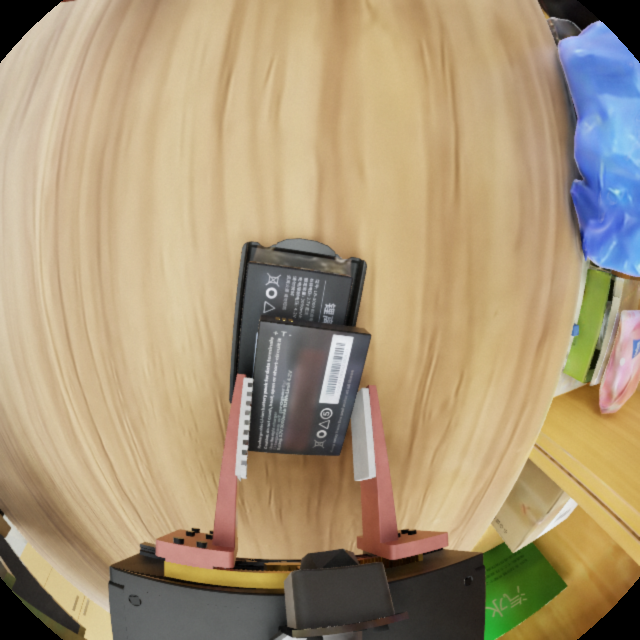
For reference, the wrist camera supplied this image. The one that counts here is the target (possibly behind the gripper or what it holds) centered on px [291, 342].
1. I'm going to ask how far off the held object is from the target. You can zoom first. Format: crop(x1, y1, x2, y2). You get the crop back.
crop(160, 230, 470, 540)
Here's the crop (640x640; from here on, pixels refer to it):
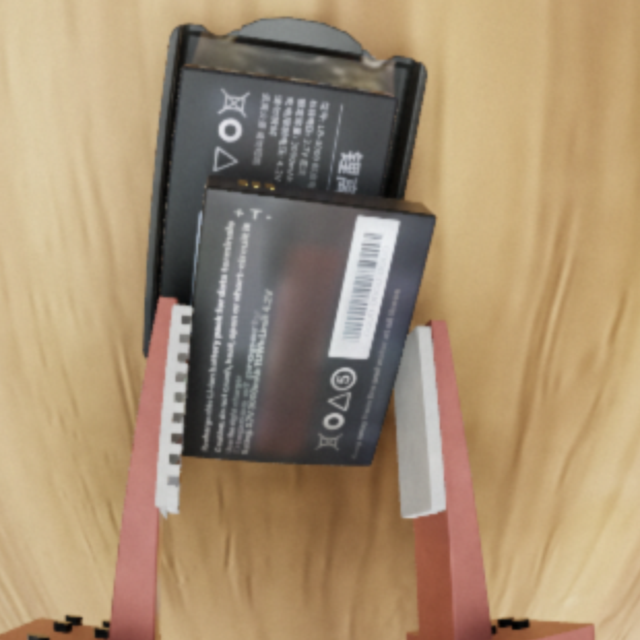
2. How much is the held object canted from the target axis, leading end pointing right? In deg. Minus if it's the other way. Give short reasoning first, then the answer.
Leading end at (294, 327)
10 mm back along its center line: (298, 349)
If it were straight, that would be at (299, 349)
The difference has a component of 0.4 px left
At about 4.52 px/mm, that's 0.4 / 4.52 = 0.1 mm
Its rear end leans asin(0.1 / 10) = 1° that way, so its leading end points right
Answer: 1
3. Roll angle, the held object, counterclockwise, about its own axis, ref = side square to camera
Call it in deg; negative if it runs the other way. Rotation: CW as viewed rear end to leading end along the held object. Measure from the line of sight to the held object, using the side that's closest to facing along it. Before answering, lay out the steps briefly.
Across its leading end, its midline runs from (191, 316) to (392, 335)
Square to the camera, that would run from (194, 346) to (393, 305)
So it's rolled about 19° clockwise
Answer: -19
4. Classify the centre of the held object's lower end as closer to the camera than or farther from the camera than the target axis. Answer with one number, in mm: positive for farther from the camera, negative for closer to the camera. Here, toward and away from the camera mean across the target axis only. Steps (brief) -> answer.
Leading end at (294, 327), target at (270, 231)
Gap along the axis ≈ 4.4 mm
Pushed straight on, it lands at (292, 318)
Its miss has a component of 89.8 px farther from the camera
Scale that way ≈ 3.86 px/mm
Offset = 89.8 / 3.86 = 23.3 mm
Answer: 23.3
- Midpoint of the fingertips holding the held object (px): (300, 332)
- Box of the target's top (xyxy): [154, 64, 402, 367]
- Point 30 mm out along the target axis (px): (282, 287)
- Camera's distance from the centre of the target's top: 13.4 cm
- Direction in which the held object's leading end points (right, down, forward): [-0.16, -0.26, 0.95]
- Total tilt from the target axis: 0°
